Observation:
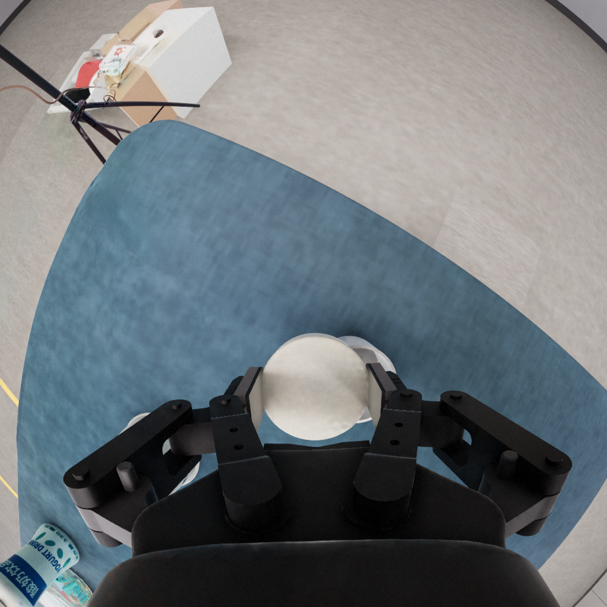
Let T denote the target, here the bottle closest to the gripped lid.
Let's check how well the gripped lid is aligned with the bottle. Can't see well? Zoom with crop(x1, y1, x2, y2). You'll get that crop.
crop(230, 210, 480, 460)
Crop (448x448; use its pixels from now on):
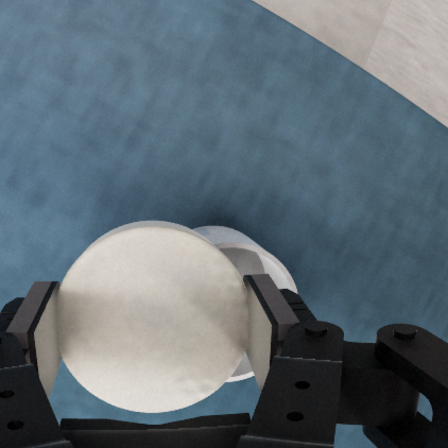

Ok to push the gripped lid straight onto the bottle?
No. Move the gripped lid 22 mm right and 14 mm farther from the camera. Then guide it straight on.

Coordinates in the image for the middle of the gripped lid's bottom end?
(152, 306)

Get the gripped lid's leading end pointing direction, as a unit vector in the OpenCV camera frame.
[0.03, -0.03, 1.00]

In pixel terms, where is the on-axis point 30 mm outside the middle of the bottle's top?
(246, 344)

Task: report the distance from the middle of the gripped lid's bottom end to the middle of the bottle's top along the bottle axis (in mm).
10 mm

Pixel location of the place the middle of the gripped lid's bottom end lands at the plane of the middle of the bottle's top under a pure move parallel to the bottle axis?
(151, 297)

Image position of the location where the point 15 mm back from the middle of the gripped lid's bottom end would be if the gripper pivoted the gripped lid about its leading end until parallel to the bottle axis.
(153, 320)
